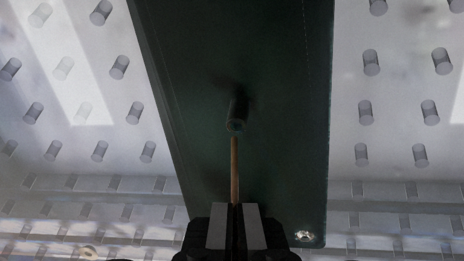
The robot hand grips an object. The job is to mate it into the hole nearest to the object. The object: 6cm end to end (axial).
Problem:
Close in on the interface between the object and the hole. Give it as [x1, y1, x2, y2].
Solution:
[180, 100, 280, 200]
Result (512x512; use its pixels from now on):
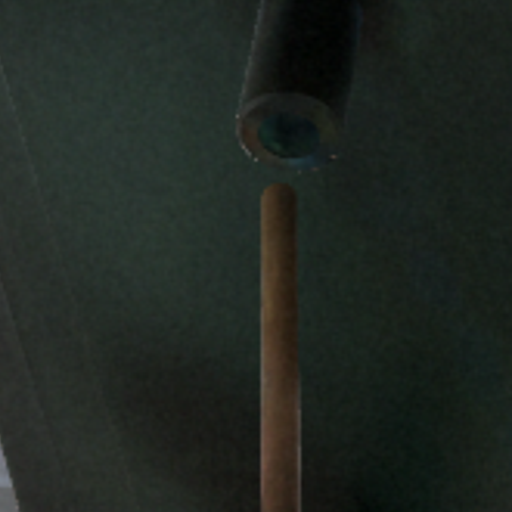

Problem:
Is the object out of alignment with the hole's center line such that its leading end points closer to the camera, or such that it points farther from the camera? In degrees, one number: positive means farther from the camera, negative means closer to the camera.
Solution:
-2

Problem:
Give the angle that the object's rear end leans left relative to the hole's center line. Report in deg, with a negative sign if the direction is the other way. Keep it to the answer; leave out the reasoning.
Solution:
-8

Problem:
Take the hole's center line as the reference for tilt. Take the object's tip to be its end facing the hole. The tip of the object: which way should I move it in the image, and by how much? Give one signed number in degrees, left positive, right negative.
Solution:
-8°
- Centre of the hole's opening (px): (288, 136)
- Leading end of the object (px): (279, 193)
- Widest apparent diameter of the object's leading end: 35 px
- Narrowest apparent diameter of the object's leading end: 24 px
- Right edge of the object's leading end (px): (297, 194)
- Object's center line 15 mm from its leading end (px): (280, 358)
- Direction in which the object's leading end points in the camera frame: [0.00, -0.73, 0.69]
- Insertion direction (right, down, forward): [0.13, -0.68, 0.72]

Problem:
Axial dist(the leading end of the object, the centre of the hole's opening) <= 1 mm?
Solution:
No
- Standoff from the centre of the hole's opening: 0.61 cm
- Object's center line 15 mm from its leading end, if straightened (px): (251, 349)
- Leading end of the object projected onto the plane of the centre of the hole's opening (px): (290, 135)
